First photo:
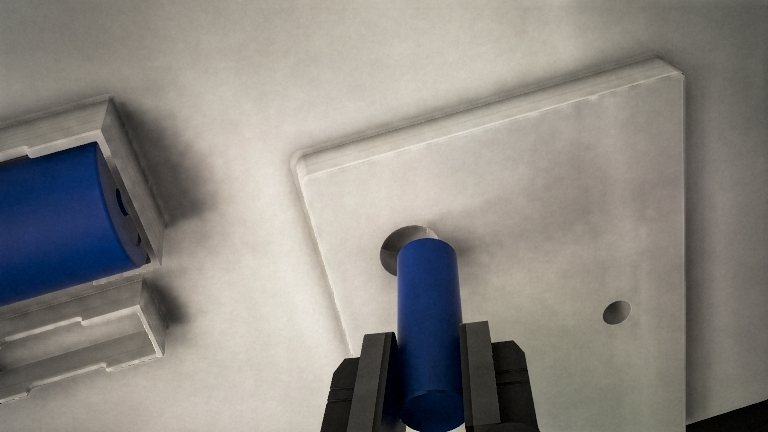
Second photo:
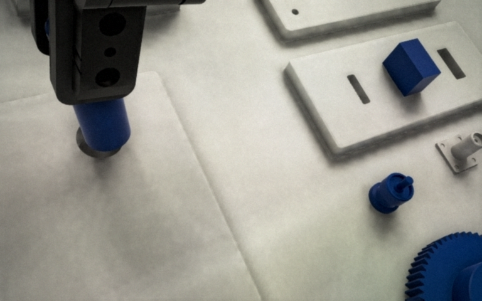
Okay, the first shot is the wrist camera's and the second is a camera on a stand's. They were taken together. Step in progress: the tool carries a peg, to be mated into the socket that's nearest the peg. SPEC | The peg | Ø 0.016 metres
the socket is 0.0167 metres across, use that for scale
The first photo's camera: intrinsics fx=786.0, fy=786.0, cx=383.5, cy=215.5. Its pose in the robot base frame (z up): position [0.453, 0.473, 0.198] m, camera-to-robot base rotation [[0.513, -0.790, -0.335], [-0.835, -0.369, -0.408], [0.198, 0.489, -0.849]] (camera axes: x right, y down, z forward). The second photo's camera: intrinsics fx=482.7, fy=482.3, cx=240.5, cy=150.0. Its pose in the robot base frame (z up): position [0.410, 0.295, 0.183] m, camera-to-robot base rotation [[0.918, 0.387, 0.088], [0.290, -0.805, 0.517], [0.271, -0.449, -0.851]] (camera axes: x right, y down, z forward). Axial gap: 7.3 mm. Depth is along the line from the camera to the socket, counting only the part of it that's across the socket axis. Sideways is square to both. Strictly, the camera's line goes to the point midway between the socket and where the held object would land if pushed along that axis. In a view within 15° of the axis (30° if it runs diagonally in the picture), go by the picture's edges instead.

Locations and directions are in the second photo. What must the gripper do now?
Tilt the peg's back end 13° right and 10° towards the camera, pivoting on its leading end. Move the peg 2.6 mm left and 2.4 mm away from the camera. Then guide it straight in.

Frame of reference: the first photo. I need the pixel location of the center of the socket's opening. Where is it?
(410, 252)

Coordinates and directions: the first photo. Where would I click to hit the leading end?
(427, 258)

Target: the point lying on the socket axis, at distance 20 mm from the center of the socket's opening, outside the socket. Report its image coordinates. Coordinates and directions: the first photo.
(428, 293)

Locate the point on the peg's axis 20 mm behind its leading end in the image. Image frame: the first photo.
(429, 314)

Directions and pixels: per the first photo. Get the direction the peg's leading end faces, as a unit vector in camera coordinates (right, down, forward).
[0.01, -0.65, 0.76]

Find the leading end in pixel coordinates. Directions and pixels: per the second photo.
(107, 134)

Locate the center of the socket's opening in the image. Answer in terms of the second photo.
(100, 137)

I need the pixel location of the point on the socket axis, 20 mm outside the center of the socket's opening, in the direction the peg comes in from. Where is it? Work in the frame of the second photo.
(101, 109)

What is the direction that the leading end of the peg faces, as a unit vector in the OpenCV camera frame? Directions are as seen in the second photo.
[-0.04, 0.60, 0.80]

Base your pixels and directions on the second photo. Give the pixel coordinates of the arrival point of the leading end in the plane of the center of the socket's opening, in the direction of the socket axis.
(107, 143)

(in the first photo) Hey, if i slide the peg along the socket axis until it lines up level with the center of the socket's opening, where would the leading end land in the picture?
(420, 244)
